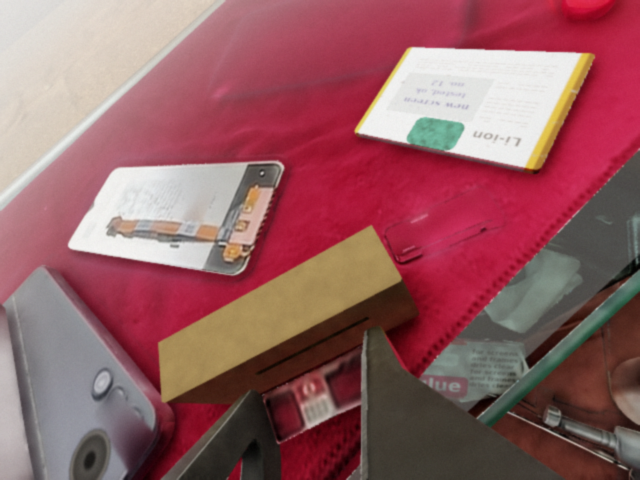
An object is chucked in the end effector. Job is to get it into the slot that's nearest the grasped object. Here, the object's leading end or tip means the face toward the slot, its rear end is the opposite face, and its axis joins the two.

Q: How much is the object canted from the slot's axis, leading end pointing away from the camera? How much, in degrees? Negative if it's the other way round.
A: -10

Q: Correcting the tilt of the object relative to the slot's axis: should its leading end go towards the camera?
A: no

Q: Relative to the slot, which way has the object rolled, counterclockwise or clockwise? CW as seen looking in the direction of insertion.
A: clockwise

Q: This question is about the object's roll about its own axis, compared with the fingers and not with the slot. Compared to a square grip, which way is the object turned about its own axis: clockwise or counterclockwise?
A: clockwise

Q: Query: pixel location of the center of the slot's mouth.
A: (310, 346)

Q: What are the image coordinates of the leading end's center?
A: (318, 365)

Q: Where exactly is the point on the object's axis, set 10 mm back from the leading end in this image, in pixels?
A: (331, 396)

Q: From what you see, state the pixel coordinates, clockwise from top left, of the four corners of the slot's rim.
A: (253, 374), (367, 316), (369, 318), (258, 375)

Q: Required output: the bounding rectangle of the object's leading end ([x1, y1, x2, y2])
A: [259, 337, 376, 393]

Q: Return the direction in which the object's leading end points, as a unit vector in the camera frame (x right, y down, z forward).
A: [-0.40, -0.83, 0.39]

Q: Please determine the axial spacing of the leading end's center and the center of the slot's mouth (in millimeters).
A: 6.6 mm

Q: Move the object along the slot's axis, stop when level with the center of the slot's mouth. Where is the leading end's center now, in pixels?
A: (311, 346)
